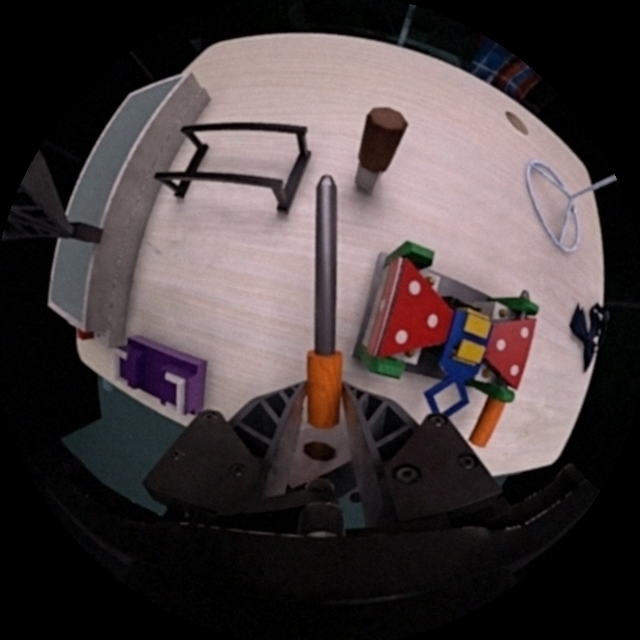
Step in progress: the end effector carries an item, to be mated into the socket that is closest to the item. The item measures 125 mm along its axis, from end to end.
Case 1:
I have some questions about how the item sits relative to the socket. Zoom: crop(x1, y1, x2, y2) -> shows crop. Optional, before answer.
crop(230, 300, 420, 490)
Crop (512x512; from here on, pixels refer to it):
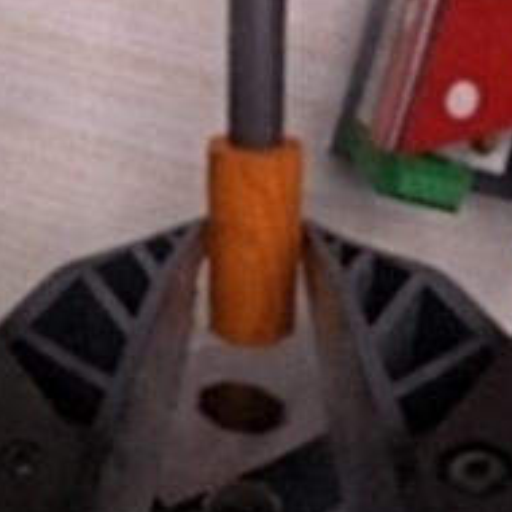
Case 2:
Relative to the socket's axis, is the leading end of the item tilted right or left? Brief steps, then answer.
Leading end at (252, 323)
50 mm back along its center line: (256, 81)
If it were straight, that would be at (305, 82)
The difference has a component of 46.9 px left
At about 5.59 px/mm, that's 46.9 / 5.59 = 8.4 mm
Its back end leans asin(8.4 / 50) = 10° that way, so its leading end points right
So: right
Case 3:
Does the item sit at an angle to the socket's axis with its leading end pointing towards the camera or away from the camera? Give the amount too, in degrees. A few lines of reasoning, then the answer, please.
If it were straight, the item would be seen about 62° from end-on
It's seen about 55° from end-on
Its back end leans 62 - 55 = 7° towards the camera, so its leading end points away from the camera
So: away, 7 degrees
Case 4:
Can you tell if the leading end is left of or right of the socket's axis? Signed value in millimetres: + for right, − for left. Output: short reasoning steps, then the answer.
Leading end at (252, 323), socket at (241, 406)
Gap along the axis ≈ 19.4 mm
Pushed straight in, it lands at (233, 398)
Its miss has a component of 10.0 px left
Scale that way ≈ 4.74 px/mm
Offset = 10.0 / 4.74 = 2.1 mm
So: -2.1
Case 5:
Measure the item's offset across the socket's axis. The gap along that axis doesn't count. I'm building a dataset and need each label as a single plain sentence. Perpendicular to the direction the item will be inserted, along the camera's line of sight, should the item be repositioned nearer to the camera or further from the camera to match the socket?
It should be repositioned nearer to the camera.
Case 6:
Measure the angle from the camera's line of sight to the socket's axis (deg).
54 degrees
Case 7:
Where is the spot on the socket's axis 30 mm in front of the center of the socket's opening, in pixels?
(272, 285)
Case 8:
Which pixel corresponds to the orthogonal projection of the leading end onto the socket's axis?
(261, 331)
